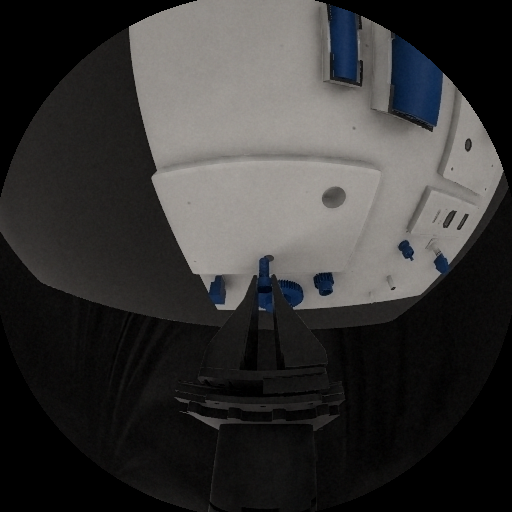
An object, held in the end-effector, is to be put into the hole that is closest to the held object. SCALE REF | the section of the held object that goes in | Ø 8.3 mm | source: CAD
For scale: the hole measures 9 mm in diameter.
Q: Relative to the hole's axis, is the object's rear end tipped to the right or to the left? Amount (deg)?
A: 0°
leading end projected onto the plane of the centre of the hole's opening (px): [264, 259]

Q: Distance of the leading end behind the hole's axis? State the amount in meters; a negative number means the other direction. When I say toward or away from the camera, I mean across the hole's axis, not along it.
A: 0.0016
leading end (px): [264, 260]
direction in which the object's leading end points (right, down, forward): [0.02, -0.77, 0.64]
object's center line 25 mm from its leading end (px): [264, 285]
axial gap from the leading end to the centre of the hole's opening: 0.0006 m
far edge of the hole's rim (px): [268, 261]
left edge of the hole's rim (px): [263, 258]
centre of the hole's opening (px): [268, 258]
